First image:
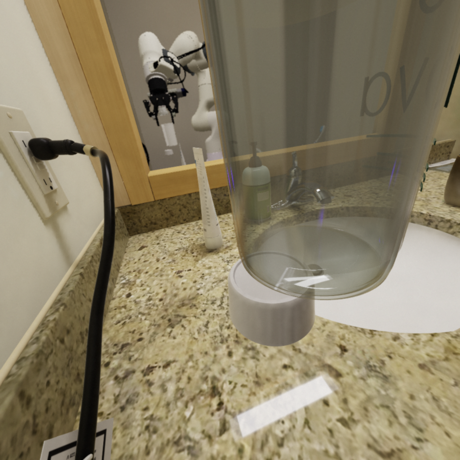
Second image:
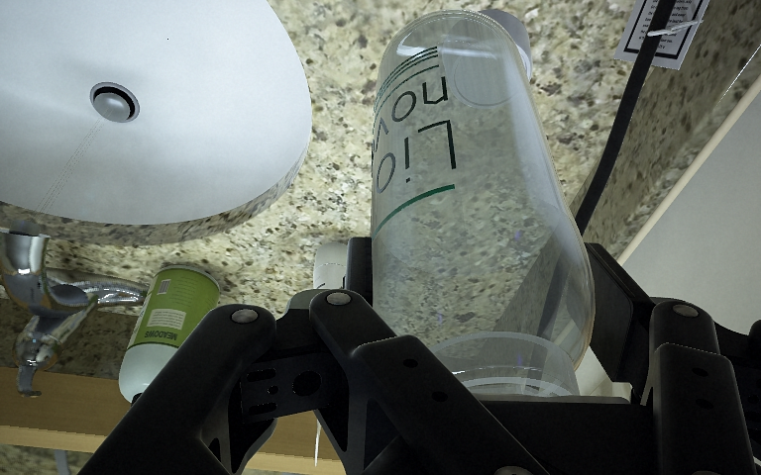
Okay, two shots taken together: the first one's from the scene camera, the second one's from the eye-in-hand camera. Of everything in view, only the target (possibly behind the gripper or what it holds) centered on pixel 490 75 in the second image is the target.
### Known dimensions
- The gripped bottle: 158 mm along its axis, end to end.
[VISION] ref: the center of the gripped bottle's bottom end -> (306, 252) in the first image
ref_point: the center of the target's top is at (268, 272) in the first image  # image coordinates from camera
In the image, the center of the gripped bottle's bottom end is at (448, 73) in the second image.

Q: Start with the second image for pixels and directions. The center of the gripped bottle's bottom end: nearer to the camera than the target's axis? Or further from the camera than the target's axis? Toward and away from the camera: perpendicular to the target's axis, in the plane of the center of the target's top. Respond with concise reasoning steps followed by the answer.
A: The second image: leading end at (448, 73), target at (490, 75)
The first image: leading end at (306, 252), target at (268, 272)
Let g be the gap along the axis, d the offset away from the second image's camera, and s the offset to the right in the second image
s ≈ -16.1 mm
In the second image it looks -5.0 mm out along the axis: 0.54 g + 0.84 d + 0.05 s = -5.0
In the first image it looks 8.2 mm out along the axis: 0.77 g + 0.39 d - 0.5 s = 8.2
Solving: g = 4.0 mm, d = -7.6 mm
Answer: nearer

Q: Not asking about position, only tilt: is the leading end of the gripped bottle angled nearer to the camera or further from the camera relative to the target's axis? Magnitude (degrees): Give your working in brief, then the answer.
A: If it were straight, the gripped bottle would be seen about 31° from end-on
It's seen about 33° from end-on
Its back end leans 33 - 31 = 2° further from the camera, so its leading end points nearer to the camera
Answer: nearer, 2 deg

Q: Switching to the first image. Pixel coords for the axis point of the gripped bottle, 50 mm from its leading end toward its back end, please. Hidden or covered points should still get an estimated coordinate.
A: (311, 114)

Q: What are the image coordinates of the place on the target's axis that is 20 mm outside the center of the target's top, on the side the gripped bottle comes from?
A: (267, 227)

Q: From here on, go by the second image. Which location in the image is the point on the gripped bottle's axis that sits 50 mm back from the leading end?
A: (459, 155)

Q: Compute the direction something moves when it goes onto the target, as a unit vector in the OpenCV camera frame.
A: [0.02, -0.73, 0.68]

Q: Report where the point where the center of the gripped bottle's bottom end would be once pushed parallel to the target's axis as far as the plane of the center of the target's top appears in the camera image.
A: (447, 68)

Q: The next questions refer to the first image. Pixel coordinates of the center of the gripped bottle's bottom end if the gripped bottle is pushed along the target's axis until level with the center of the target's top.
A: (305, 259)

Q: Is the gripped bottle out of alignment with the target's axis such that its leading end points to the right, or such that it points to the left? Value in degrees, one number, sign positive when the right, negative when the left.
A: 2
